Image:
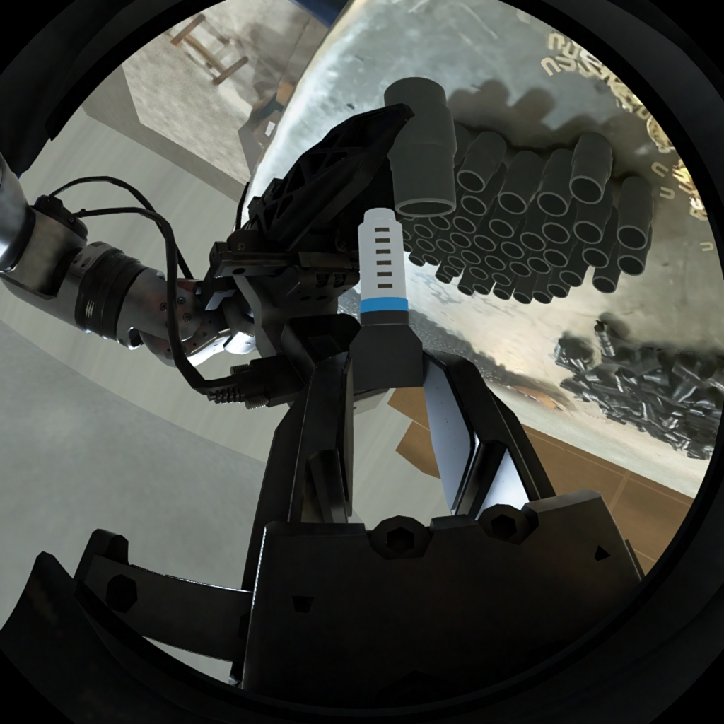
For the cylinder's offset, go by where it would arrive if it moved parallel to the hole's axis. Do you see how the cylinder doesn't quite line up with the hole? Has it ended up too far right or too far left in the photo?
It's ended up too far left.
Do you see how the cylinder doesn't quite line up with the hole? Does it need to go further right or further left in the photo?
It needs to go further right.
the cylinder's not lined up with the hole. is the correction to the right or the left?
to the right
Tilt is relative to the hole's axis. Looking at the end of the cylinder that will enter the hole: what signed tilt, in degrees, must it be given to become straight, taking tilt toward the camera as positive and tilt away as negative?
7°
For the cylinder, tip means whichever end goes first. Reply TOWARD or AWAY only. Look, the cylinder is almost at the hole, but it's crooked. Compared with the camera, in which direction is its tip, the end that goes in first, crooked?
AWAY
